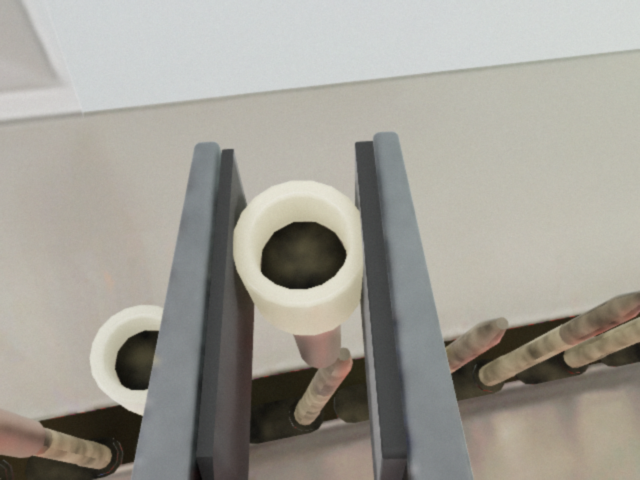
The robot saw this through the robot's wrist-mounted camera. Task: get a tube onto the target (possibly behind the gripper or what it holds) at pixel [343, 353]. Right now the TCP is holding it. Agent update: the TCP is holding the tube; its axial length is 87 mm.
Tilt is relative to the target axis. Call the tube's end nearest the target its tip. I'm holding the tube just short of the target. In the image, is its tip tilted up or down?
Up
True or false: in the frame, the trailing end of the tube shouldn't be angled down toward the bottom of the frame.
True
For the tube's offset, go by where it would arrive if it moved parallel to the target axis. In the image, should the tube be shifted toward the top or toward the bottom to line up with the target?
Toward the bottom
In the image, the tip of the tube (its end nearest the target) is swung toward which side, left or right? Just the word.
right
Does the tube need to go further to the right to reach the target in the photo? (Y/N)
Y
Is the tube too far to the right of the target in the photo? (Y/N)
N
